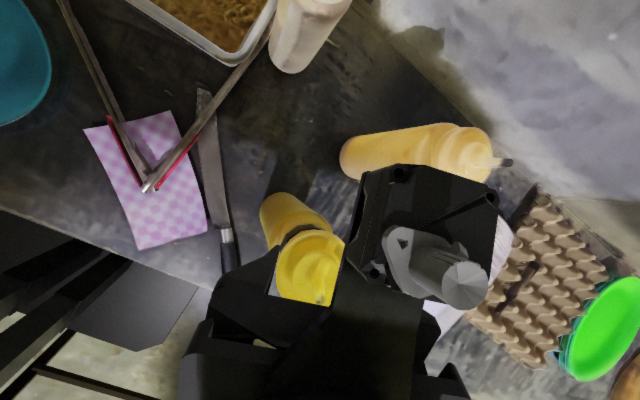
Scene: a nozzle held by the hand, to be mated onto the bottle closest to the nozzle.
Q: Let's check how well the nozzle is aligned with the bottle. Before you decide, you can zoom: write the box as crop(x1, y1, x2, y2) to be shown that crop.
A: crop(260, 200, 390, 330)
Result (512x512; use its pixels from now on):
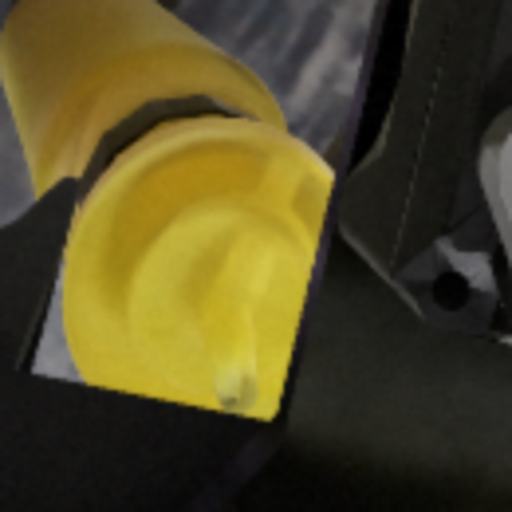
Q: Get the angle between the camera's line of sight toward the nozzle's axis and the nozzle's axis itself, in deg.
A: 19.6 deg
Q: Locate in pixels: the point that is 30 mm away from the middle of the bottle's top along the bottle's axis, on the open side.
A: [235, 272]
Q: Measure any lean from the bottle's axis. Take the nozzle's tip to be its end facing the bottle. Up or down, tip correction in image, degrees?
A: Up 3.7°
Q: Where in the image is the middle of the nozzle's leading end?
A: [212, 263]
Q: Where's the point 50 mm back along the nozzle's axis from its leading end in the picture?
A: [238, 384]
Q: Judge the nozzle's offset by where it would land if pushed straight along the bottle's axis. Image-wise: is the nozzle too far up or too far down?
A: Too far up
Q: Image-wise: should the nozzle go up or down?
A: Down
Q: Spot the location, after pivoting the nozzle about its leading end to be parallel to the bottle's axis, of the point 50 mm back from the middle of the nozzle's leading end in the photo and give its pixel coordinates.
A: [301, 400]
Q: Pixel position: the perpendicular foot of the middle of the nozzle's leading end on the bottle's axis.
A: [243, 284]
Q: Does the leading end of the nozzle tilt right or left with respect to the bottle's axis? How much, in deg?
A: right, 10.4 deg
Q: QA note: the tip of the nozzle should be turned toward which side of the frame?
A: Left
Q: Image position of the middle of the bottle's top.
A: [198, 219]
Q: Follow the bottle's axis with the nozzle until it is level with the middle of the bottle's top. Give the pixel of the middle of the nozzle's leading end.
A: [172, 200]
